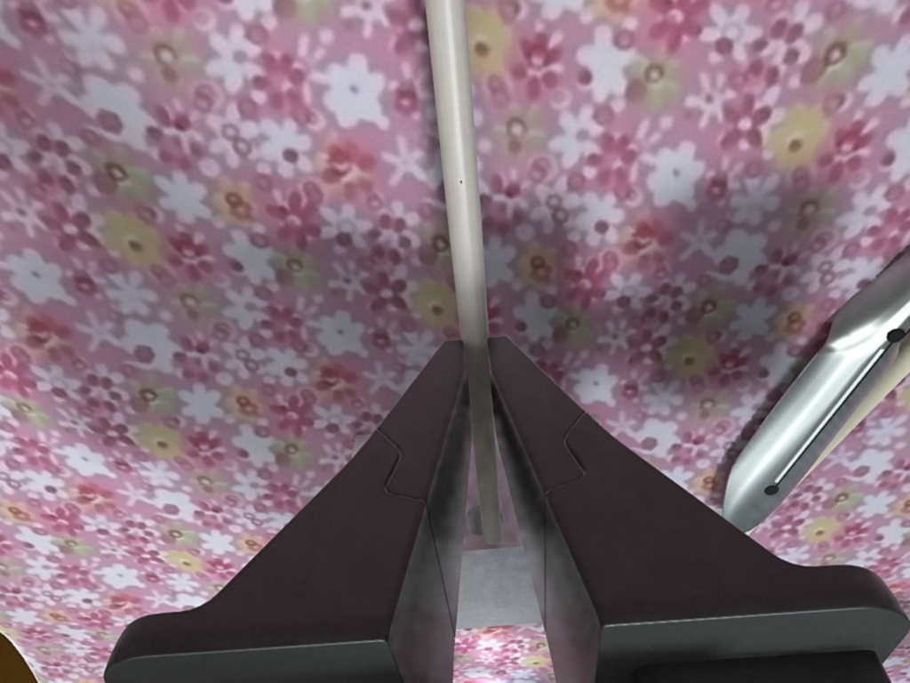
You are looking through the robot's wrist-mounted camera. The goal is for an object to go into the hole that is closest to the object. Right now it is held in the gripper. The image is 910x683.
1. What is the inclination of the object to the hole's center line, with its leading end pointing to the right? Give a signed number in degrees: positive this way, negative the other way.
-1

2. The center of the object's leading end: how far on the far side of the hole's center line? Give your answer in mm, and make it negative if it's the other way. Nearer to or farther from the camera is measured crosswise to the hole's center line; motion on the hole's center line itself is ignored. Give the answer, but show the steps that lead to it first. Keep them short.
Leading end at [492, 539], hole at [483, 519]
Gap along the axis ≈ 2.6 mm
Pushed straight in, it lands at [493, 545]
Its miss has a component of 26.7 px nearer to the camera
Scale that way ≈ 3.47 px/mm
Offset = 26.7 / 3.47 = 7.7 mm
Answer: -7.7

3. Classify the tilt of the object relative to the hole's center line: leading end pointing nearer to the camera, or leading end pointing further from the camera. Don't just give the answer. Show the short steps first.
If it were straight, the object would be seen about 36° from end-on
It's seen about 45° from end-on
Its rear end leans 45 - 36 = 9° further from the camera, so its leading end points nearer to the camera
Answer: Nearer
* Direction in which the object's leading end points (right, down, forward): [0.09, 0.88, 0.47]
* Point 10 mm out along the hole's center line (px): [480, 493]
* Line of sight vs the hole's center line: 37 degrees
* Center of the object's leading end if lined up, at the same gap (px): [483, 513]
